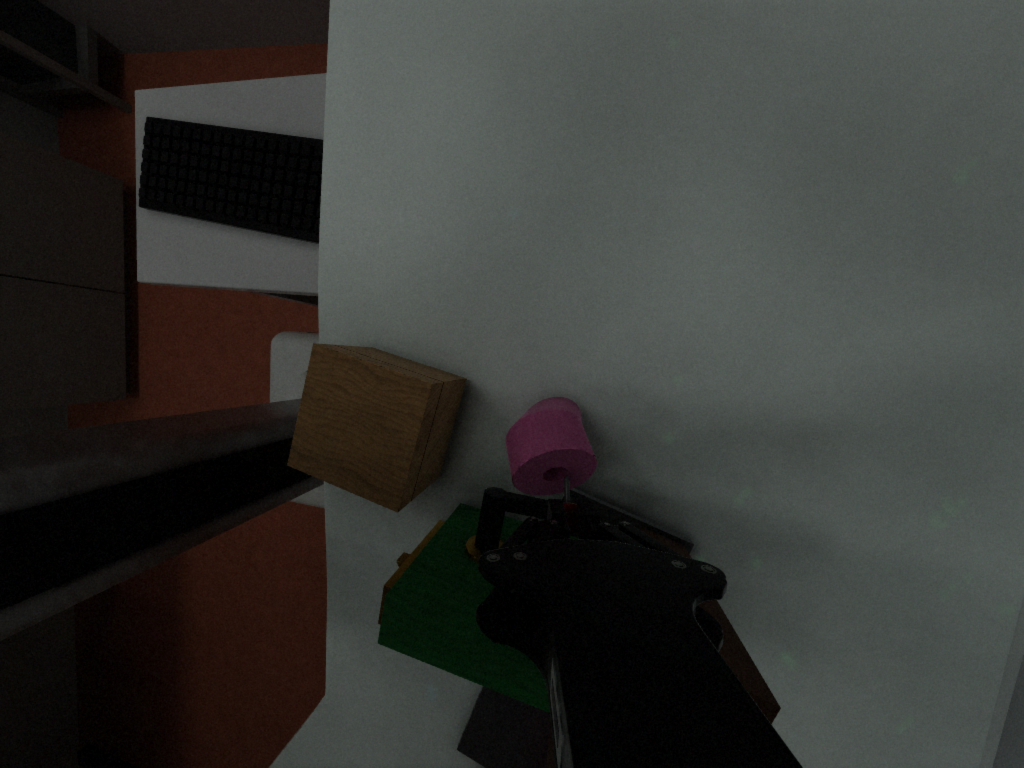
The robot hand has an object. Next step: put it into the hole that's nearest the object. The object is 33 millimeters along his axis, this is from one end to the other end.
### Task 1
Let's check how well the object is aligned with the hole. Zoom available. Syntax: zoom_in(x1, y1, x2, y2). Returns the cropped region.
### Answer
zoom_in(500, 460, 610, 570)
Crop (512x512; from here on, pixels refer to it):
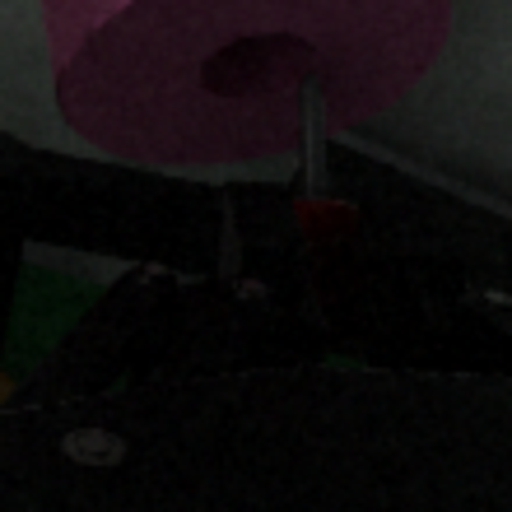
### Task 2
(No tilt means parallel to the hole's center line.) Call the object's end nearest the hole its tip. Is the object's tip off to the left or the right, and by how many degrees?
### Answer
The right, 15°
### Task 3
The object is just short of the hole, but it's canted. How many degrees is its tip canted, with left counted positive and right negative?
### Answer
-15°
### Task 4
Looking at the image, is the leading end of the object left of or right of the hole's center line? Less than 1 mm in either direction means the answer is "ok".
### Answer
Right
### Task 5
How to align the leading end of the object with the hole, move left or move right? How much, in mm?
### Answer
6.6 mm left
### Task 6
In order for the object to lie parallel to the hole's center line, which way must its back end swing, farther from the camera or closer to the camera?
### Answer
Closer
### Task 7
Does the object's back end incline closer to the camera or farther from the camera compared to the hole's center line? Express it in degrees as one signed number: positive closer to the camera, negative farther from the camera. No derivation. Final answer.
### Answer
-13
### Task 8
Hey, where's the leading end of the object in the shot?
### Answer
(309, 71)
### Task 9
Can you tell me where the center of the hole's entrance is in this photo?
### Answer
(256, 66)
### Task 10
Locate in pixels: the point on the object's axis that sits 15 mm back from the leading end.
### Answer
(313, 189)
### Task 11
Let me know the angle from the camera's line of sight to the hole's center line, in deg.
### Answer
62
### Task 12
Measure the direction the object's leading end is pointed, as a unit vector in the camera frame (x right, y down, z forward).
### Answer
[0.05, -0.86, 0.50]
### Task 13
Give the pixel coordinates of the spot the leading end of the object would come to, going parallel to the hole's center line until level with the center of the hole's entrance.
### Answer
(303, 54)
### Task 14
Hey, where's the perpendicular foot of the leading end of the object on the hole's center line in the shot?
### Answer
(261, 83)
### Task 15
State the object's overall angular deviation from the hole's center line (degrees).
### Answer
20
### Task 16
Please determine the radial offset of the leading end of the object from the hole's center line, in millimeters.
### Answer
6.6
